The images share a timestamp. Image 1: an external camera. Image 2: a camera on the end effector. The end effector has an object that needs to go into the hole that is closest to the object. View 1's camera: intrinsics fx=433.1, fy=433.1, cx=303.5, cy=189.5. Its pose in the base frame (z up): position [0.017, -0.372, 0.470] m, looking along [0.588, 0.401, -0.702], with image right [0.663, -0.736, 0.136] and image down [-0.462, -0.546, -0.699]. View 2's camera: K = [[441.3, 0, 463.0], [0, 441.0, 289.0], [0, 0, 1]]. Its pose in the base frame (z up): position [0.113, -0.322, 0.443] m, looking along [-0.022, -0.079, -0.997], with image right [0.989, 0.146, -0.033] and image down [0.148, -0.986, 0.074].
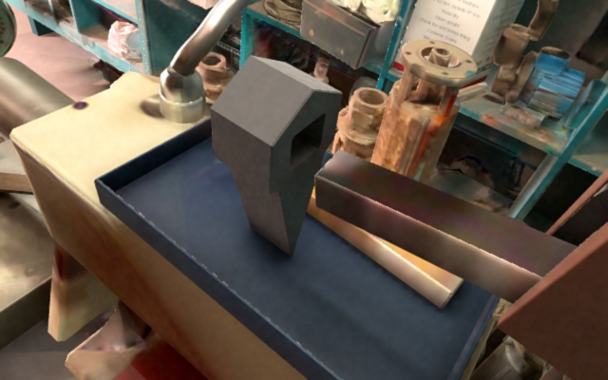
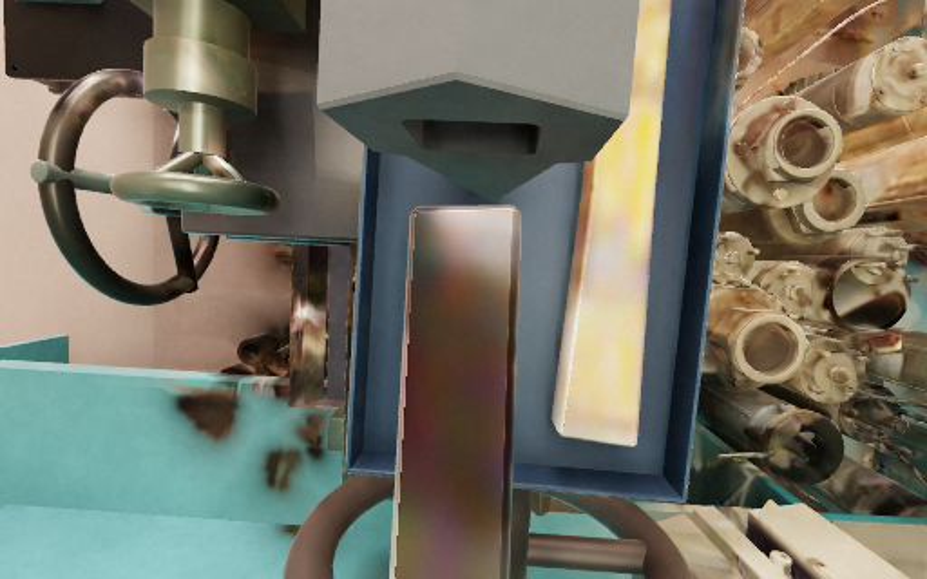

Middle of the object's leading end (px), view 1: (326, 177)
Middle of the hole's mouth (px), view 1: (307, 142)
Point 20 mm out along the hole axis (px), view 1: (356, 172)
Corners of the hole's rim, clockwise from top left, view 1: (292, 137), (326, 111), (320, 147), (288, 173)
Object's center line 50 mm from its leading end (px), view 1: (468, 242)
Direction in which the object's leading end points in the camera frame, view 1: [-0.81, -0.39, 0.44]
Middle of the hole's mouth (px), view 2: (474, 139)
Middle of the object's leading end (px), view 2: (470, 214)
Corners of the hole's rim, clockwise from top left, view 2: (397, 118), (542, 124), (535, 155), (423, 150)
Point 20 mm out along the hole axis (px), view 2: (464, 279)
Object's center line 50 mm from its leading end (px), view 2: (453, 529)
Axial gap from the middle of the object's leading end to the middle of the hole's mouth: 10 mm
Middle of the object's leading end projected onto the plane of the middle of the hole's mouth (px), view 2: (474, 153)
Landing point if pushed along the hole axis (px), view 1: (303, 163)
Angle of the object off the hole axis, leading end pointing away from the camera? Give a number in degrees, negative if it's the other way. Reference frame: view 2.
8
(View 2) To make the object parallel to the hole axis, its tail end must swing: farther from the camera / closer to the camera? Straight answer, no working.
Farther
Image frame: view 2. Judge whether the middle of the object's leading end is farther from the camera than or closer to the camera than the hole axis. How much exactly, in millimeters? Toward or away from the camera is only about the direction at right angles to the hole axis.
Farther, 9 mm
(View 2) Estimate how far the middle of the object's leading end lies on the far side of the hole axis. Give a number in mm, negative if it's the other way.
9
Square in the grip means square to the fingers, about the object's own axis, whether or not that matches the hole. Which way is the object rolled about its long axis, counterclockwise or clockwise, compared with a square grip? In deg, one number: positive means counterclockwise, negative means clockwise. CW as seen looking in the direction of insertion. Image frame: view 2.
8
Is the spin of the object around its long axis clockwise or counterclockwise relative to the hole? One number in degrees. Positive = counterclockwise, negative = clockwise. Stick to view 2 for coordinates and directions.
2
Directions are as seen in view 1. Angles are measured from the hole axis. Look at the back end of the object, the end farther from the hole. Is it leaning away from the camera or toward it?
Toward it
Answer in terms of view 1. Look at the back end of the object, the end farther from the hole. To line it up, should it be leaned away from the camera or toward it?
Away
